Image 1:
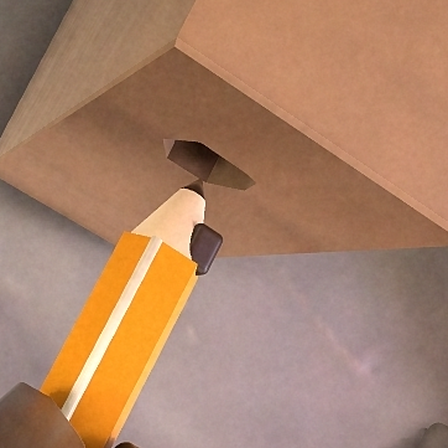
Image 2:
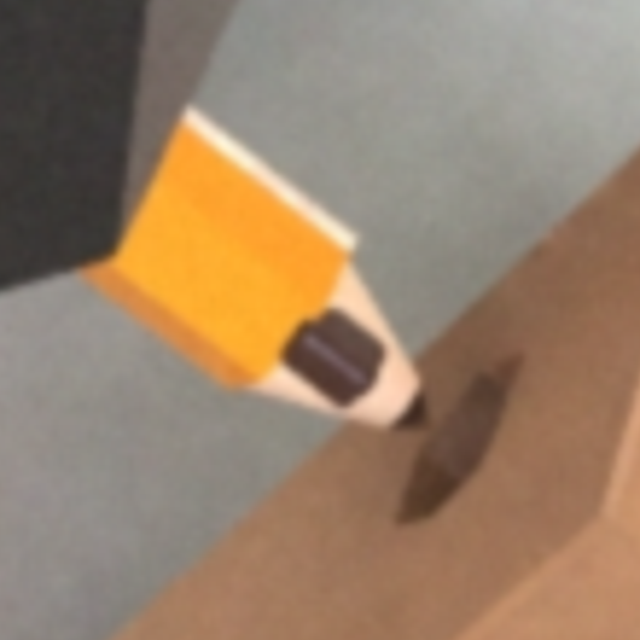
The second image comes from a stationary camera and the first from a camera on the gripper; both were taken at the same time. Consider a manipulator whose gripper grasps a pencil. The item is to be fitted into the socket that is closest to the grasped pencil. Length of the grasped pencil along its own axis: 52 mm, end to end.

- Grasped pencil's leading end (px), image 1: (202,177)
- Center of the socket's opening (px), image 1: (206,165)
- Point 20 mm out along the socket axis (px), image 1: (125,326)
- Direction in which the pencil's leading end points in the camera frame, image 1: [0.46, -0.87, 0.16]
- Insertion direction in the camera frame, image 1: [0.45, -0.89, 0.09]
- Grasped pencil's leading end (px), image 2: (435,431)
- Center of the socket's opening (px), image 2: (459,441)
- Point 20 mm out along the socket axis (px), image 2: (148,235)
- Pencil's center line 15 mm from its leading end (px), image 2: (216,260)
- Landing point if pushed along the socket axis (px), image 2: (457,445)
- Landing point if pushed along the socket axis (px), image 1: (207,166)
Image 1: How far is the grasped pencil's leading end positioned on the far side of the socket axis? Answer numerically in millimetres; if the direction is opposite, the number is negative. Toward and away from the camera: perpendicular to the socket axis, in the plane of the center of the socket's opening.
0.2
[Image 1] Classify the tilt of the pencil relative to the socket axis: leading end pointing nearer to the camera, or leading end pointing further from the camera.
Further
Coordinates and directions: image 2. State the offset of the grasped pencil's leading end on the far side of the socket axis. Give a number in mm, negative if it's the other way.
-0.1
